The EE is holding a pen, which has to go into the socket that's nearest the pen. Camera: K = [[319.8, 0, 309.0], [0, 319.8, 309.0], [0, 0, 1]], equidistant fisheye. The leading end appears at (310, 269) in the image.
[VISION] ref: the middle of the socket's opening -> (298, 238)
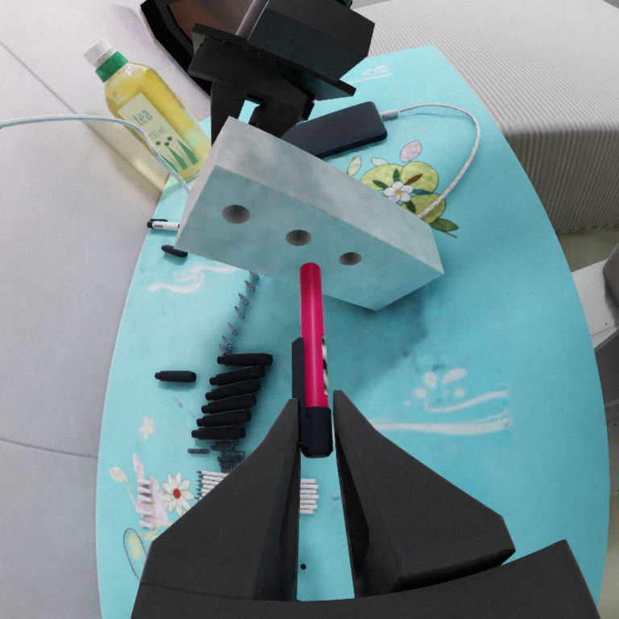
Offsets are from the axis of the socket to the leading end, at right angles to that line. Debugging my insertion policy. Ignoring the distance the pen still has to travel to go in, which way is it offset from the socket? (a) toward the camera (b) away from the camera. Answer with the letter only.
b
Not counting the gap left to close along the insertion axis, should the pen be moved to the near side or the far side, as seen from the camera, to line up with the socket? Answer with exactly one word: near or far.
near
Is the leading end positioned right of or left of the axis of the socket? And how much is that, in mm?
5.1 mm right
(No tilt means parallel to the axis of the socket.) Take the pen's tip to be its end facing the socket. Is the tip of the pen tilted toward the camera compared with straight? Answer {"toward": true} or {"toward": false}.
{"toward": false}
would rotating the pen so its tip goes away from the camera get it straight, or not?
no
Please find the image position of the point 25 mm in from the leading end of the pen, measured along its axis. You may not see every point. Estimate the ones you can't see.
(311, 313)
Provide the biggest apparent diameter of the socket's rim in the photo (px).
26
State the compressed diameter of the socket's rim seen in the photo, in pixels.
16
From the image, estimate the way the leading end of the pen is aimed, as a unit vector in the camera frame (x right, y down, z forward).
[-0.03, -0.83, 0.56]
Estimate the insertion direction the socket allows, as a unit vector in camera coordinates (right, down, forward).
[-0.03, -0.90, 0.44]
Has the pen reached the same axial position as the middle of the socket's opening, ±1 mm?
No
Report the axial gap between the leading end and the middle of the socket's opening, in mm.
17.4
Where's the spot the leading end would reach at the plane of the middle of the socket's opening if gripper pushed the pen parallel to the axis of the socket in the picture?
(308, 239)
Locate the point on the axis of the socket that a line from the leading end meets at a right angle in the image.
(299, 267)
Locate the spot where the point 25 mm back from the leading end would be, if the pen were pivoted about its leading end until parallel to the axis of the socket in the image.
(311, 317)
